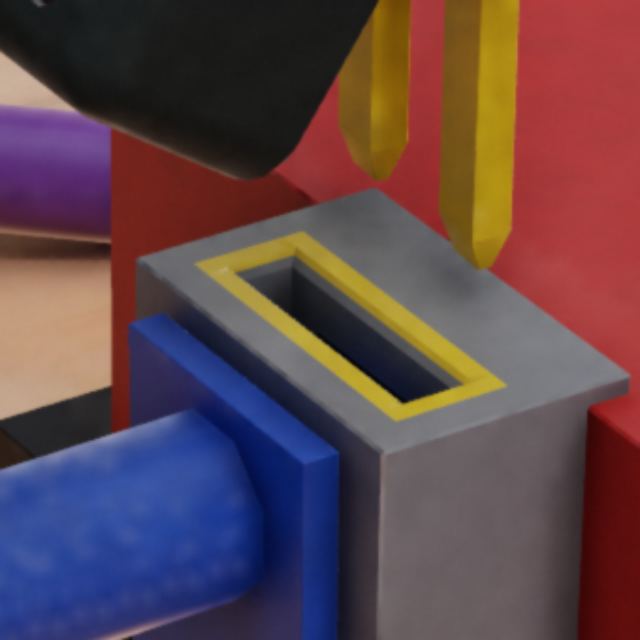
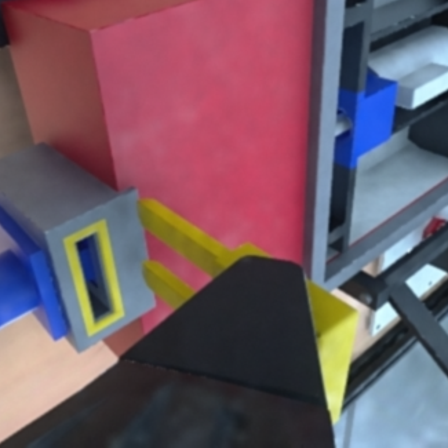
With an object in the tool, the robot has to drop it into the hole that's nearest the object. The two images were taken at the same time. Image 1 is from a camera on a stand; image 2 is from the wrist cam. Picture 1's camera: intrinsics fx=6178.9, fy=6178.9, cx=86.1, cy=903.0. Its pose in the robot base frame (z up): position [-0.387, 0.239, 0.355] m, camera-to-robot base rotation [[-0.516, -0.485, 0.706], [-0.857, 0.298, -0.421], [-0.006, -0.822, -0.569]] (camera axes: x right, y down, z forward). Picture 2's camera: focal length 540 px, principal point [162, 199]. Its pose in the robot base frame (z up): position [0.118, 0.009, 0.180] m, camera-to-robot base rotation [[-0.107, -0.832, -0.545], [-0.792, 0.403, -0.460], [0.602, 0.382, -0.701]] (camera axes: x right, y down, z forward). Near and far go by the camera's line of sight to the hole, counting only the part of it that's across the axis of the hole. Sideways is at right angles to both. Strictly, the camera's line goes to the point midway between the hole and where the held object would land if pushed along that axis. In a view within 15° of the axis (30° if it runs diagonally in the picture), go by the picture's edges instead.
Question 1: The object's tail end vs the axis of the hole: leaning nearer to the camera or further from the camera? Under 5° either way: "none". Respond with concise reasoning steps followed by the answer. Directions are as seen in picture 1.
If it were straight, the object would be seen about 62° from end-on
It's seen about 61° from end-on
Its tail end leans 62 - 61 = 1° nearer to the camera, so its leading end points further from the camera
So: none
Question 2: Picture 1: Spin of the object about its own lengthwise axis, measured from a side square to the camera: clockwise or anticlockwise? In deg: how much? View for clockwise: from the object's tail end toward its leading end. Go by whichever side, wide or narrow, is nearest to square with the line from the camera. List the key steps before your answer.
Across its leading end, its midline runs from [410, 218] to [433, 212]
Square to the camera, that would run from [408, 214] to [435, 215]
So it's rolled about 30° anticlockwise
So: 30° anticlockwise
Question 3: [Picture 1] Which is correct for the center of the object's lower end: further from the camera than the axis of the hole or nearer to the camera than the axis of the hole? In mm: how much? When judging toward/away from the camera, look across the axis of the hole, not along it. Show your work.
Picture 1: leading end at [422, 215], hole at [348, 323]
Picture 2: leading end at [141, 238], hole at [96, 280]
Let g be the gap along the axis, d the offset away from picture 1's camera, and s the offset to the right in picture 1
s ≈ 6.5 mm
In picture 1 it looks 10.1 mm out along the axis: 0.87 g + 0.49 d = 10.1
In picture 2 it looks -15.9 mm across the axis (down is positive): -0.86 d - 0.52 s = -15.9
Solving: g = 3.4 mm, d = 14.6 mm
So: 14.6 mm further
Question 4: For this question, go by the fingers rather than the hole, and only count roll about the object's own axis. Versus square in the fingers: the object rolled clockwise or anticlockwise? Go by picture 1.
clockwise
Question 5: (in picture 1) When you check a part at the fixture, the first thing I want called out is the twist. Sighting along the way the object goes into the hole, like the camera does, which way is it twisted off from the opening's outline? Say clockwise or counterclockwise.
clockwise
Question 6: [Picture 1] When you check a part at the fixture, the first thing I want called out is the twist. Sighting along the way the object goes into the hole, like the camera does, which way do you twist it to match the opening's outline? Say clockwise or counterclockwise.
counterclockwise
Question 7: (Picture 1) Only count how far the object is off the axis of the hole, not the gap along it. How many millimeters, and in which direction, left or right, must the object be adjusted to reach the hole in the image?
6.5 mm, left
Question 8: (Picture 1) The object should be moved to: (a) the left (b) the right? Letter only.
a
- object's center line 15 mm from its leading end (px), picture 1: [426, 70]
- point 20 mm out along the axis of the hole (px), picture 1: [352, 127]
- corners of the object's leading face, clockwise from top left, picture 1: [346, 162], [370, 156], [499, 269], [475, 275]
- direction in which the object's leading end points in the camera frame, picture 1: [0.01, 0.82, 0.57]
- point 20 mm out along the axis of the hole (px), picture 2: [139, 321]
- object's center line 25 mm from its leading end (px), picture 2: [203, 285]
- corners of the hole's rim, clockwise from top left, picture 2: [75, 243], [97, 232], [115, 313], [95, 325]
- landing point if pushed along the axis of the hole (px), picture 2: [134, 232]
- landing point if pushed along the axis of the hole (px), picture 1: [421, 247]
